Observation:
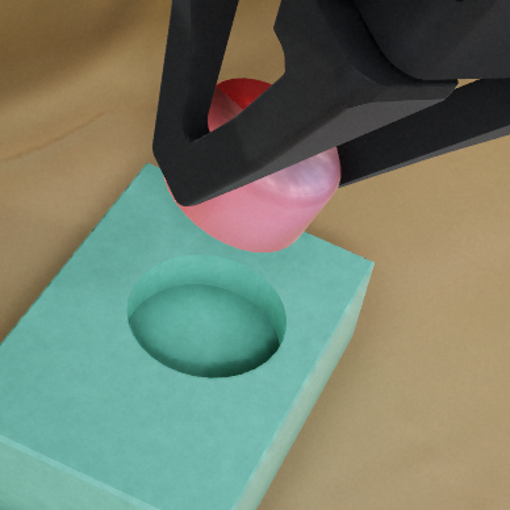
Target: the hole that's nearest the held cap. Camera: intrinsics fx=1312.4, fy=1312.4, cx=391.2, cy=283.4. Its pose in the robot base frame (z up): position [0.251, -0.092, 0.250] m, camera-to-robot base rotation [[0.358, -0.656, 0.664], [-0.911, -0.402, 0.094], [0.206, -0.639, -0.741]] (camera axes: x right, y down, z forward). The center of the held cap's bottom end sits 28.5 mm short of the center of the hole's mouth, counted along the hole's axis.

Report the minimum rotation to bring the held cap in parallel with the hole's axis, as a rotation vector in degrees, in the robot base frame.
[-18, -8, 0]
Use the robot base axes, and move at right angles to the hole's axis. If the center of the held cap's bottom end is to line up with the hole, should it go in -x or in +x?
-x
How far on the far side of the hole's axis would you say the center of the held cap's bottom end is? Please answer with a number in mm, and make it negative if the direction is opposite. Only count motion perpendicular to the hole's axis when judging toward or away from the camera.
11
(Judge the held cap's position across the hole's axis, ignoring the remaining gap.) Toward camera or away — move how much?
11 mm toward the camera.
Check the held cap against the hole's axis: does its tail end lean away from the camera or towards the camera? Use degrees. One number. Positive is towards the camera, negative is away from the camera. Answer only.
-1
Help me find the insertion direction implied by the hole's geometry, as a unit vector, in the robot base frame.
[0.00, 0.00, -1.00]
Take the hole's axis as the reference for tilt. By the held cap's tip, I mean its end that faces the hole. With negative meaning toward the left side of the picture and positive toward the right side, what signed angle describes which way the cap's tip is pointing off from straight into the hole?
-20°
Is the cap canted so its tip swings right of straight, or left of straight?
Left
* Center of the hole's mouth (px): x=207, y=314
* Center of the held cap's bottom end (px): x=235, y=188
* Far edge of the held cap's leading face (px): x=243, y=135
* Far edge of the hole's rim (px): x=217, y=255
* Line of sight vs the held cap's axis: 49 degrees
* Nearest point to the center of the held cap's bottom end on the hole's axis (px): x=222, y=225
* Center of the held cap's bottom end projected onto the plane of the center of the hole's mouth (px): x=220, y=277
